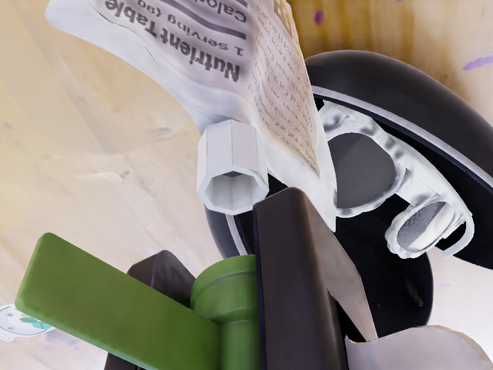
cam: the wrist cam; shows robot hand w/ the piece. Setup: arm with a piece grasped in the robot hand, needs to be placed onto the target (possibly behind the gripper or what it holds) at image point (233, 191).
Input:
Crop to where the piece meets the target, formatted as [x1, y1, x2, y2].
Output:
[90, 70, 390, 370]
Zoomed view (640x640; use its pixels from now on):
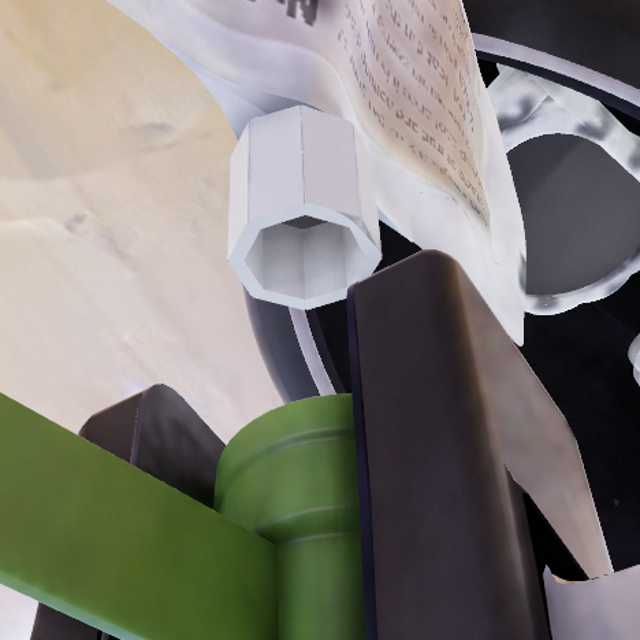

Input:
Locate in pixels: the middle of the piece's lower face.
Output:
(346, 473)

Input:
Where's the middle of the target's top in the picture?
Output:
(305, 259)

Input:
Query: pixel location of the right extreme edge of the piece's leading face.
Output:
(476, 470)

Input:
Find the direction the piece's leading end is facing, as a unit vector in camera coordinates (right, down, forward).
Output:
[0.00, -0.67, 0.74]

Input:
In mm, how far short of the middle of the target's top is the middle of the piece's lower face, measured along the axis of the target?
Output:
19.6 mm

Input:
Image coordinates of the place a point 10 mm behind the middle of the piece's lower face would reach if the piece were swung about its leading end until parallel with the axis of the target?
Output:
(356, 606)

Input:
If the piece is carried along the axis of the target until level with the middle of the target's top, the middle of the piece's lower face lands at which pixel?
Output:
(331, 269)

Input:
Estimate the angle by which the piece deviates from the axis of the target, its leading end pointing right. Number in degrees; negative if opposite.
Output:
3.0

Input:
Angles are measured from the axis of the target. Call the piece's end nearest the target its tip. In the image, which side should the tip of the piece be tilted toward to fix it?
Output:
Left

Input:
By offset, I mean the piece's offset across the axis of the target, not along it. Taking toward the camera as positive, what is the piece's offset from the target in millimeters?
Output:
-1.4 mm

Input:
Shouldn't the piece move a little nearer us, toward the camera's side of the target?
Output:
Yes

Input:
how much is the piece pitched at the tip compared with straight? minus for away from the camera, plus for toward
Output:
-3.5°

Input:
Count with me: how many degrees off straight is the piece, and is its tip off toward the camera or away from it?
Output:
3.5 degrees, away from the camera.

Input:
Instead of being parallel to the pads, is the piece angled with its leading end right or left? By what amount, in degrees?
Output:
4.8° right

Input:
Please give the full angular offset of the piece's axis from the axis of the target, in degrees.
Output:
4.6
